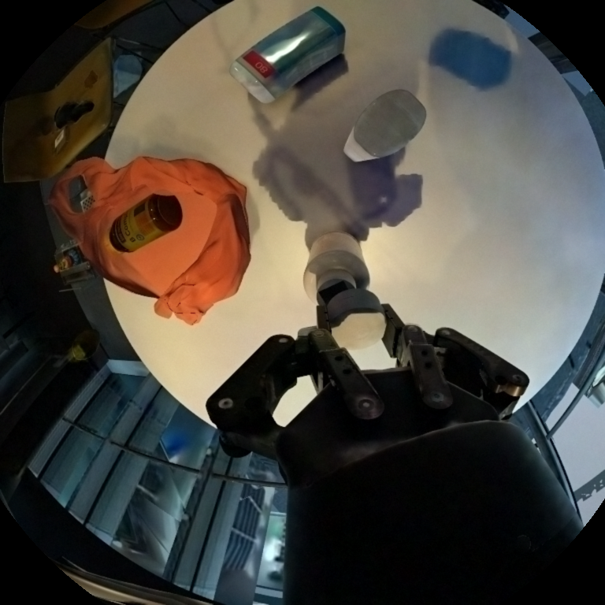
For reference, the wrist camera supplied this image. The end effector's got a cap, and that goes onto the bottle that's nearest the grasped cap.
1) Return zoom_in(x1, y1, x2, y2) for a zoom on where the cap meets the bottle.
zoom_in(290, 260, 420, 390)
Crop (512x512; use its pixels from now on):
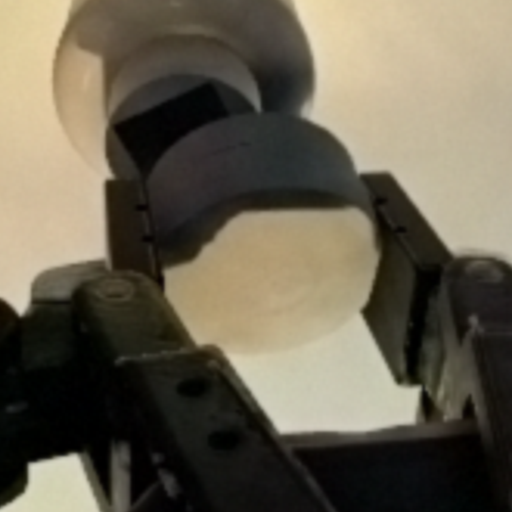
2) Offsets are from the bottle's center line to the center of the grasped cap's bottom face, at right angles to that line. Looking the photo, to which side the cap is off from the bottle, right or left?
Right
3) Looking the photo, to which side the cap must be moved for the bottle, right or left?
Left
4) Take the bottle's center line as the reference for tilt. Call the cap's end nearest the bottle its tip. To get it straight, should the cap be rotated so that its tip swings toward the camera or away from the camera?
Away from the camera
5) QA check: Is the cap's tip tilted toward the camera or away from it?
The tip is tilted 10° toward the camera.
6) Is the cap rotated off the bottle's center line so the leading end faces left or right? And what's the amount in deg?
4° left
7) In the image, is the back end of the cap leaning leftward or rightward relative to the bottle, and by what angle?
Rightward, 4°
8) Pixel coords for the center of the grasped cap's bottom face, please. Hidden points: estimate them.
(251,200)
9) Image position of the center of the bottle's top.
(185,147)
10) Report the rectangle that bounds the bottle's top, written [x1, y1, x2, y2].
[104, 73, 267, 215]
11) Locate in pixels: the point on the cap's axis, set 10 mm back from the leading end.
(259,240)
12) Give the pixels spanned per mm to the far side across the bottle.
4.6
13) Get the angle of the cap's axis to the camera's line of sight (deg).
43
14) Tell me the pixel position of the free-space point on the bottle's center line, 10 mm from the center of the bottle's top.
(186,174)
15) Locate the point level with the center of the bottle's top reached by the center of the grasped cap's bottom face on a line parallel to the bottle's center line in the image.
(244,146)
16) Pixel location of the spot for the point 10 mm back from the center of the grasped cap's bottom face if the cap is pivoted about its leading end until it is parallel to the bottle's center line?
(254,232)
